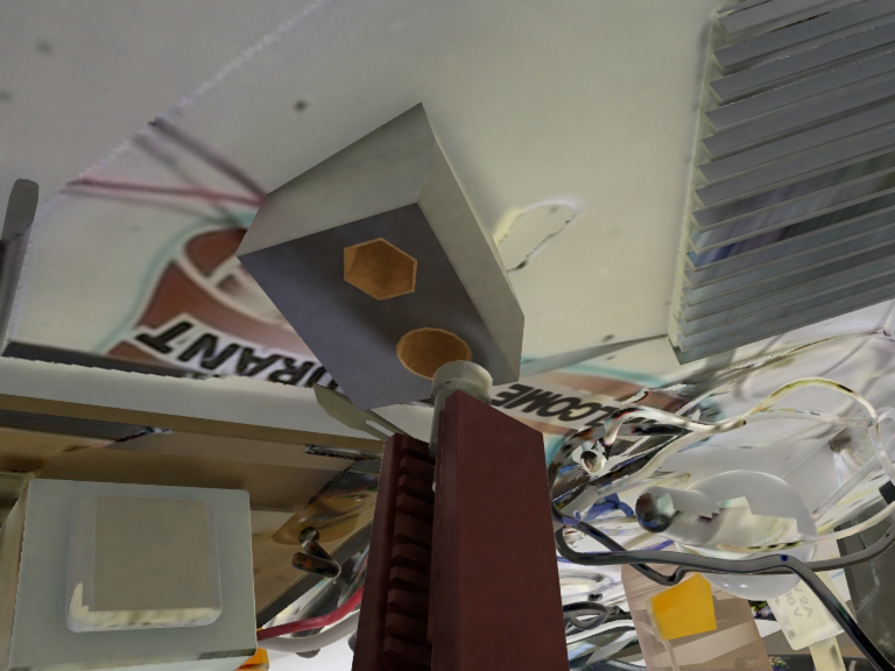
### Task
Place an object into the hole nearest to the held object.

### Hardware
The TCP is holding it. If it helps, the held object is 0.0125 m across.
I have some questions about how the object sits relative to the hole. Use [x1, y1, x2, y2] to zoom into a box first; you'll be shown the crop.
[350, 290, 560, 500]
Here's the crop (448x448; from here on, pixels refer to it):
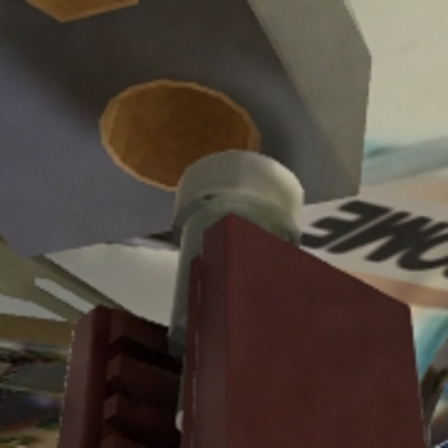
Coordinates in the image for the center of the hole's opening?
(180, 138)
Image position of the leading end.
(241, 186)
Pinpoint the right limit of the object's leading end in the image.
(304, 196)
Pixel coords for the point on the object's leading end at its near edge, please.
(250, 143)
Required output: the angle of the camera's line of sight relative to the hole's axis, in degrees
48 degrees
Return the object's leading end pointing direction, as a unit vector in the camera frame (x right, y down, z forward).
[0.10, -0.71, 0.70]
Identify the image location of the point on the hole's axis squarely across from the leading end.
(175, 160)
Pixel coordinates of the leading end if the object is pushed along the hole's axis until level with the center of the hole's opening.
(244, 165)
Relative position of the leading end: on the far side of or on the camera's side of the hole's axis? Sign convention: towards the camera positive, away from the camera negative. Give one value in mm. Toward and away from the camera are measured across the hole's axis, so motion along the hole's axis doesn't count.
-2.1
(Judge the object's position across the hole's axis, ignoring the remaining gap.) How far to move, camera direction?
2.1 mm toward the camera.
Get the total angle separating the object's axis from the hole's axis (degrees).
2 degrees
